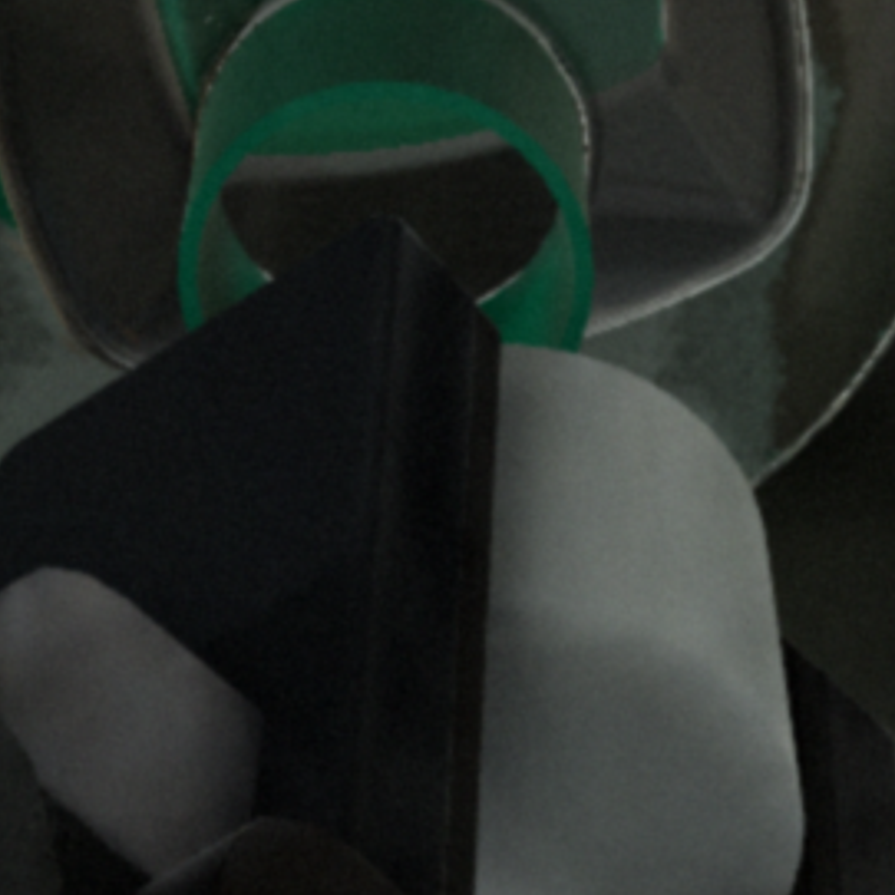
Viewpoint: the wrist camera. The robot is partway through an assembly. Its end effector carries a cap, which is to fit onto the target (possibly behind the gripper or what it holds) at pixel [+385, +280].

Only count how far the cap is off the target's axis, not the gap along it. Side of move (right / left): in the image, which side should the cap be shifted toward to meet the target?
Left
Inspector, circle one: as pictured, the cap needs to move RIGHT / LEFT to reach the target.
Left
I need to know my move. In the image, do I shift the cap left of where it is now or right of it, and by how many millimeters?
Left of it, 4.6 mm
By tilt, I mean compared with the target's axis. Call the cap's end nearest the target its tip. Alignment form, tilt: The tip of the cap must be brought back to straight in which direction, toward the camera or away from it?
The tip must be brought back 8° away from the camera.
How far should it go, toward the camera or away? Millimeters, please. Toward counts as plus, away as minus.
+1.8 mm
